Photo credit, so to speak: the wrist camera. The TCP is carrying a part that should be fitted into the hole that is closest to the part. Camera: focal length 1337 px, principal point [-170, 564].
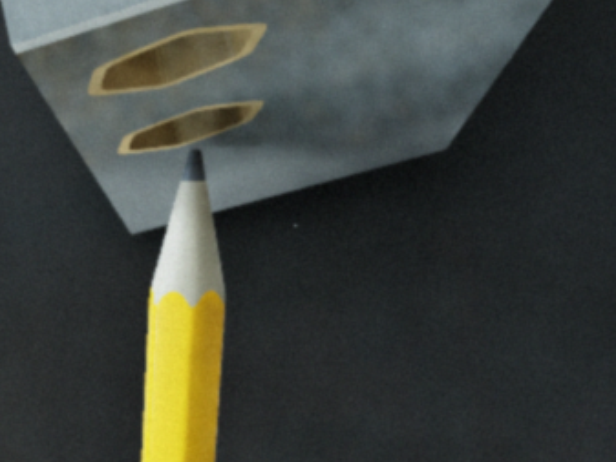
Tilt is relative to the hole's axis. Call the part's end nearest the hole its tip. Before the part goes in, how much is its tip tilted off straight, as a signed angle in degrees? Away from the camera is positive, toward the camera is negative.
-13°
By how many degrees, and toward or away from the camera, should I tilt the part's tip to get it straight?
13 degrees, away from the camera.
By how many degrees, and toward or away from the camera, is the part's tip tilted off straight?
13 degrees, toward the camera.
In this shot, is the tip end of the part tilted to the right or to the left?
It's tilted to the right.
